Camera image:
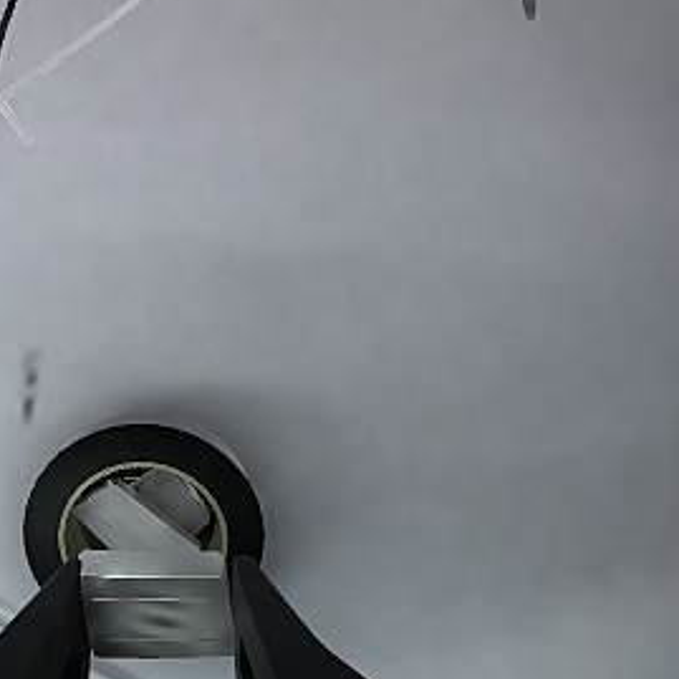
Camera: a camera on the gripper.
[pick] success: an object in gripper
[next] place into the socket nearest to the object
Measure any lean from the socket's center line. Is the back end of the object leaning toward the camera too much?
No

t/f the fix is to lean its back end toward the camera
true

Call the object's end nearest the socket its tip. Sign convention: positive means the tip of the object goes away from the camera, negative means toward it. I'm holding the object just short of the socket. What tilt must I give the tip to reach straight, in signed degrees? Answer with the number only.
13

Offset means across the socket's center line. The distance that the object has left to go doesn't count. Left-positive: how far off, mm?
-4.9 mm
